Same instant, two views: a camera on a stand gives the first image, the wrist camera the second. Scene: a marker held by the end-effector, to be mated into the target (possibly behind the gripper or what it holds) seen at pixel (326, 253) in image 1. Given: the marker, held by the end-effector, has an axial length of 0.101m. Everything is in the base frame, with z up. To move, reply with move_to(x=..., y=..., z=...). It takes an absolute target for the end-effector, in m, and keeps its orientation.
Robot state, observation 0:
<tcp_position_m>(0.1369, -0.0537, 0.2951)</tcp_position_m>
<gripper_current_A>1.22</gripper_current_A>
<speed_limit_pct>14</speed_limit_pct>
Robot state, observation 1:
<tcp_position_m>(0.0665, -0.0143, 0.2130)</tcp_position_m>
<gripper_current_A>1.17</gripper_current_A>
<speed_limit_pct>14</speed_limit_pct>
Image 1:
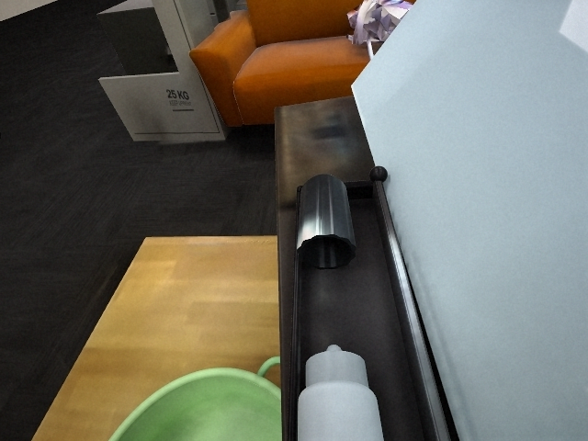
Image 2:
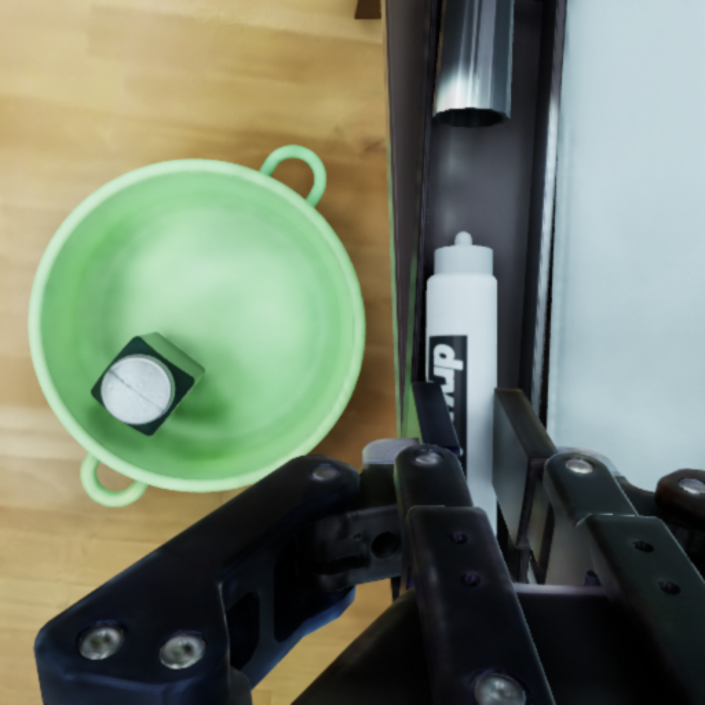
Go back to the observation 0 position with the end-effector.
move_to(x=0.1369, y=-0.0537, z=0.2951)
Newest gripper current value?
1.17 A
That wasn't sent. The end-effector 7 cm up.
move_to(x=0.0665, y=-0.0143, z=0.2830)
